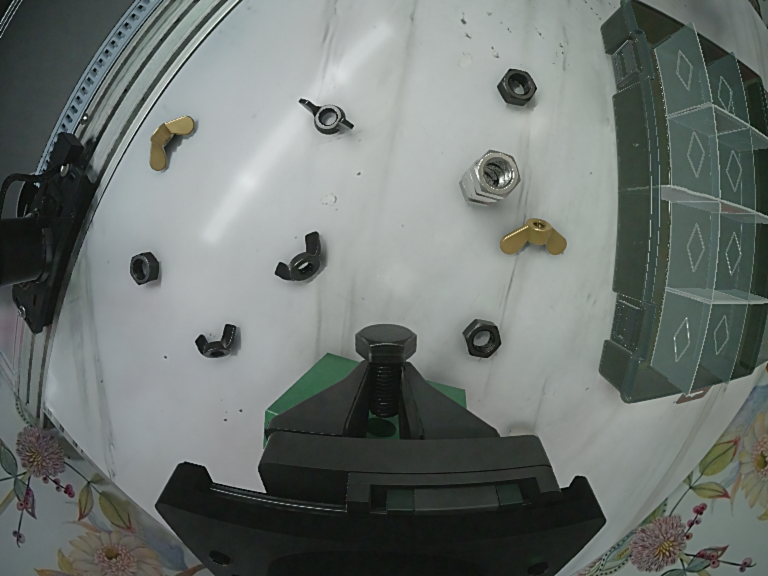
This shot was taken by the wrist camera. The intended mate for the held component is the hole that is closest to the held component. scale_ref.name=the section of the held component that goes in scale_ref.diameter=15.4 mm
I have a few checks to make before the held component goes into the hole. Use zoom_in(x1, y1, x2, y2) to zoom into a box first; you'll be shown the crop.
zoom_in(290, 320, 470, 500)
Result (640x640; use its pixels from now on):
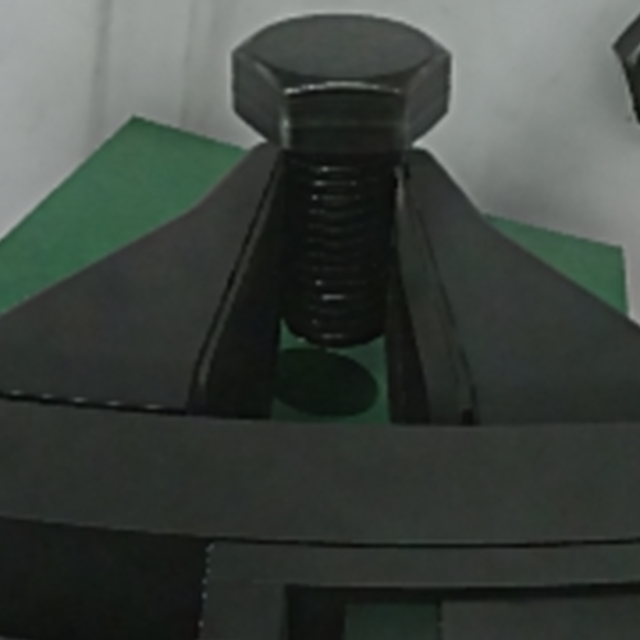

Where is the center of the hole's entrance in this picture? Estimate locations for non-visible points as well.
(320, 381)

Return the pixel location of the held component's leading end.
(339, 321)

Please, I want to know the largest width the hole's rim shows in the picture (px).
121 px

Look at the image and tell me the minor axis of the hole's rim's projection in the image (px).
66 px

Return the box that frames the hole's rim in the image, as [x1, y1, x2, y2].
[260, 347, 379, 417]

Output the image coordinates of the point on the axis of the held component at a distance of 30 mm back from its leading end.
(343, 117)

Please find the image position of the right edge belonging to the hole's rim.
(379, 395)

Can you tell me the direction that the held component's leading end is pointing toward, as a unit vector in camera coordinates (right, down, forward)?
[-0.01, 0.97, 0.23]

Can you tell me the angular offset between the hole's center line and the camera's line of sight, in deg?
56°

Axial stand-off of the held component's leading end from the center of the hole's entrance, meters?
0.0117 m

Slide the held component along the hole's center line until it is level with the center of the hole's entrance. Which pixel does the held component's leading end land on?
(321, 390)

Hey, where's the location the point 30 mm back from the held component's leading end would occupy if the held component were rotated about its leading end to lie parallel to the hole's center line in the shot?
(390, 118)

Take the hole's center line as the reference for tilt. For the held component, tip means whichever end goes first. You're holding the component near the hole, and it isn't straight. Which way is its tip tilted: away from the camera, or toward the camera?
away

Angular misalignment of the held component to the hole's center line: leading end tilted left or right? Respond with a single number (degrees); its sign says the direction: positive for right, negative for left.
11

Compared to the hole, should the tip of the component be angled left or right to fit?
Left.

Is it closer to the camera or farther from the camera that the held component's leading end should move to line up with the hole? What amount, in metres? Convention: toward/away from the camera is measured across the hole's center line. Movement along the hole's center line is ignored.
Farther, 0.0023 m
